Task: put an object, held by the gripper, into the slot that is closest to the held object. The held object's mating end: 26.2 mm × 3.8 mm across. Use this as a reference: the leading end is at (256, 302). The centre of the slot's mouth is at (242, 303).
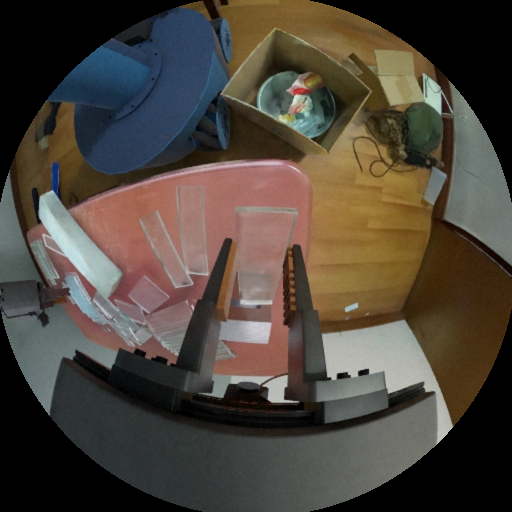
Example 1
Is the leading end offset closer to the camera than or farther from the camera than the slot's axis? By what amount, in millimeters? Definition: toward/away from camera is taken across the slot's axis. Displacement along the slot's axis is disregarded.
1 mm closer

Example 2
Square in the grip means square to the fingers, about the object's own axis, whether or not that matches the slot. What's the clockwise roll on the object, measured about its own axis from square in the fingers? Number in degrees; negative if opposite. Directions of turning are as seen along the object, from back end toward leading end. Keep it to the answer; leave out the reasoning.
-6

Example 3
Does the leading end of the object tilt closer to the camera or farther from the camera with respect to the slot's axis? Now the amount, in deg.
21 deg farther

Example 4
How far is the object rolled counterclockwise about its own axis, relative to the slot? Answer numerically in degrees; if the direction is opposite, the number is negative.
+5

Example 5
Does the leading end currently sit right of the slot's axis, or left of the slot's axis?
right

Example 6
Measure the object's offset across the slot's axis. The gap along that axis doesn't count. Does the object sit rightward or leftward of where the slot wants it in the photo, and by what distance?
Rightward, 11 mm
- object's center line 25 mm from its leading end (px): (257, 288)
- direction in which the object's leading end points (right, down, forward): [-0.04, 0.62, 0.78]
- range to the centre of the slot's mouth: 15.3 cm
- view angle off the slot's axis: 45 deg
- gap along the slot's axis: 3 mm
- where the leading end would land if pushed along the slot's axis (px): (255, 305)
